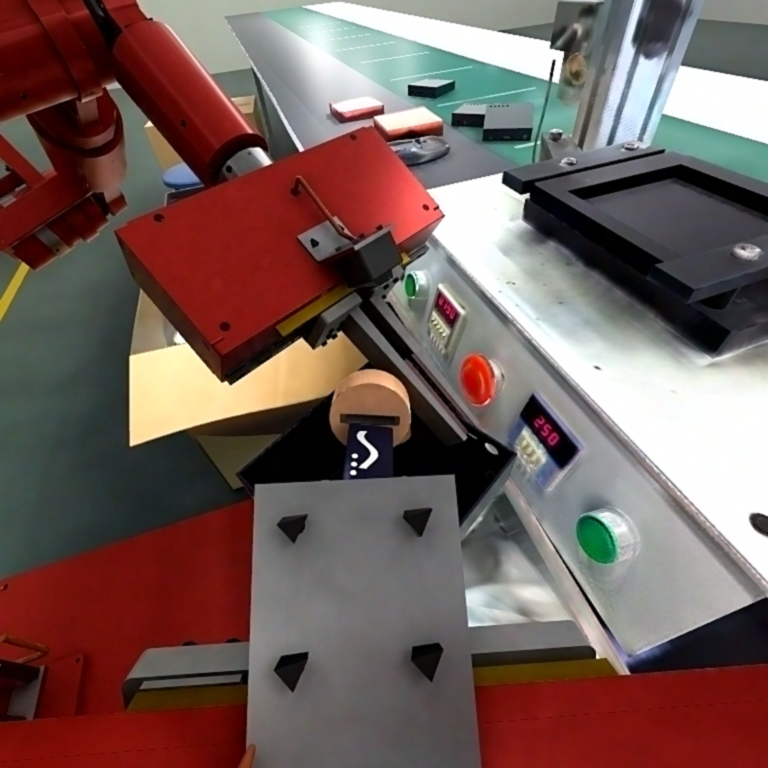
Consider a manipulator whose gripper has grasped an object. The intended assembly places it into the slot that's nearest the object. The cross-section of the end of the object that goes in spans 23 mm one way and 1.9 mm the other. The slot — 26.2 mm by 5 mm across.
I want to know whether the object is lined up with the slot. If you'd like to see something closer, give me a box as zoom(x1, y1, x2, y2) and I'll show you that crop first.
zoom(320, 390, 420, 490)
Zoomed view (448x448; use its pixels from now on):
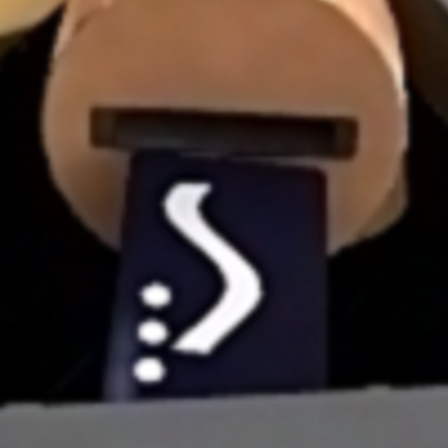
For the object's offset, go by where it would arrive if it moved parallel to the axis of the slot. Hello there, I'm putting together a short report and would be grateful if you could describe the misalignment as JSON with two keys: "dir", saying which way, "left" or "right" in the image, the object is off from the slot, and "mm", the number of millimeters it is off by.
{"dir": "right", "mm": 0.9}
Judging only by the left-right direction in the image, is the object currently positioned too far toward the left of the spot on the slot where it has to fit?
No
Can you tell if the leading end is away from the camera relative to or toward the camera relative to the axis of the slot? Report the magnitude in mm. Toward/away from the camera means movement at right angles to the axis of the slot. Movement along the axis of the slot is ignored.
Away, 1.8 mm
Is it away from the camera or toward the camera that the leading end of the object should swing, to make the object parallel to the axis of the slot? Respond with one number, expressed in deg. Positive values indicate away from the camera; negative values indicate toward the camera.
13
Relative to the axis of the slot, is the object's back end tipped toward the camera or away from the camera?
Away
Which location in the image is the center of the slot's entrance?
[223, 132]
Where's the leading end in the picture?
[228, 162]
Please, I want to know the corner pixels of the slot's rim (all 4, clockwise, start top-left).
[113, 109], [335, 119], [332, 155], [112, 145]
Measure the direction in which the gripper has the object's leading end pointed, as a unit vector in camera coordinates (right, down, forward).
[0.01, -0.62, 0.78]
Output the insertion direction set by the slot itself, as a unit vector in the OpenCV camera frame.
[0.01, -0.43, 0.90]
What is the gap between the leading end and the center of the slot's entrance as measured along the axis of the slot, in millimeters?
3.7 mm
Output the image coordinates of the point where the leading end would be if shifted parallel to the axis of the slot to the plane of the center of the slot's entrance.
[230, 146]
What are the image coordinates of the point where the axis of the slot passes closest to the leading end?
[222, 148]
